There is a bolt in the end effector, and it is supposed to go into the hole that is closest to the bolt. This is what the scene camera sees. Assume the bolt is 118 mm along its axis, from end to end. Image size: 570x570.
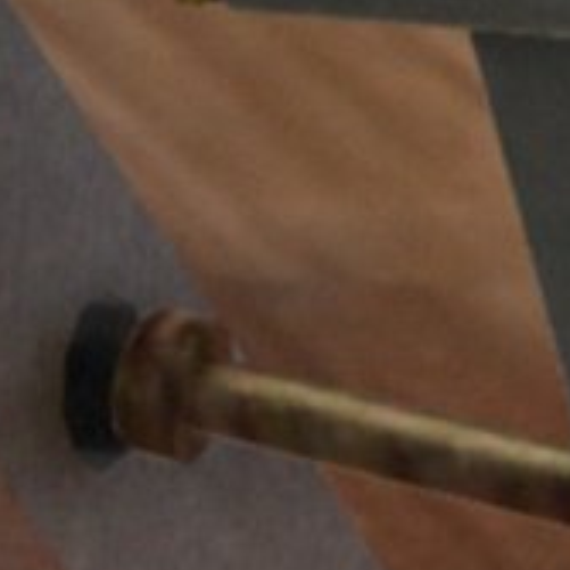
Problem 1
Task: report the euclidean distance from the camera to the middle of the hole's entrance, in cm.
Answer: 59.0 cm

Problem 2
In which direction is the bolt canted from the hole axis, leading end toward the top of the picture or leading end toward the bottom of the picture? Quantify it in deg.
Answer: 9 degrees up

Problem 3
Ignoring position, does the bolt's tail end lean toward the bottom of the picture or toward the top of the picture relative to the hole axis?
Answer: down

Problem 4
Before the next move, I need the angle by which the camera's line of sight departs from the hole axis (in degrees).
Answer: 62

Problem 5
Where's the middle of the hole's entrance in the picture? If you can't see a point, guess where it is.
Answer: (105, 381)

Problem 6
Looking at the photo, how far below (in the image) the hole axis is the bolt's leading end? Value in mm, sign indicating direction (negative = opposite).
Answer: -0.4

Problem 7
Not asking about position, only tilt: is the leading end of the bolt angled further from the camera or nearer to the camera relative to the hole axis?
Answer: nearer

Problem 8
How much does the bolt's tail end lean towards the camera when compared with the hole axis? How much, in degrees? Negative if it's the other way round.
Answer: -6

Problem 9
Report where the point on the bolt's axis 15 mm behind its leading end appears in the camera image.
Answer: (375, 437)

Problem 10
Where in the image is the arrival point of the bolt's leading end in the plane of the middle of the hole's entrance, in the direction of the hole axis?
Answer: (107, 373)

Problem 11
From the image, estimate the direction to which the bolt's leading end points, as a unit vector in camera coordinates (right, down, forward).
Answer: [-0.91, -0.23, 0.33]

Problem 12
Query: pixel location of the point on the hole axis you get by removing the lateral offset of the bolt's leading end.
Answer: (135, 383)

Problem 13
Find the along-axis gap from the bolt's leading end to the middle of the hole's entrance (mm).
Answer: 1.9

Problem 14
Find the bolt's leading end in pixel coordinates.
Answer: (137, 375)

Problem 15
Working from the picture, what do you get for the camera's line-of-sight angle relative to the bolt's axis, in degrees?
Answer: 69
